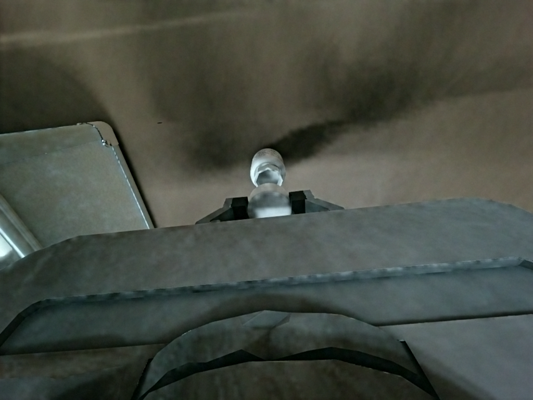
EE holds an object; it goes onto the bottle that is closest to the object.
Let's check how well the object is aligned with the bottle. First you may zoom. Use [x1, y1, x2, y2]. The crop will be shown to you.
[220, 140, 320, 240]
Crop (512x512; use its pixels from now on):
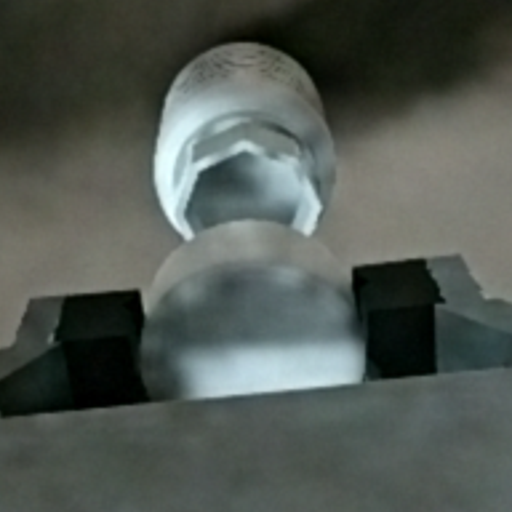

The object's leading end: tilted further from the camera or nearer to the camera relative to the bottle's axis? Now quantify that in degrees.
0.8 deg further

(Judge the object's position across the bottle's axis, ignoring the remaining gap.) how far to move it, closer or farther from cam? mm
closer, 4 mm

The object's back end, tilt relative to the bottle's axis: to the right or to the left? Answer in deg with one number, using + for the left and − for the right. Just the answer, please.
0.6

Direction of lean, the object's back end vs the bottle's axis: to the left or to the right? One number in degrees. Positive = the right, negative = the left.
-0.6

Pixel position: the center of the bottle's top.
(247,211)

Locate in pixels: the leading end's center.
(251,316)

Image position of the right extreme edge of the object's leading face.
(356,312)

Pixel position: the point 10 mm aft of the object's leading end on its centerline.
(252,350)

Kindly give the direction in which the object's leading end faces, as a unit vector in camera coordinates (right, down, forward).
[0.00, -0.44, 0.90]

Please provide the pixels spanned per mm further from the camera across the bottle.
5.6

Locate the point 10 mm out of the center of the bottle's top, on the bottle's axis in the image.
(248,235)

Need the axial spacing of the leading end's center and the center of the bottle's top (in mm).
30

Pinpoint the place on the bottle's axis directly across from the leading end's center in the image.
(250,290)

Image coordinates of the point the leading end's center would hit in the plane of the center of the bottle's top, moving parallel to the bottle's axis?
(247,234)
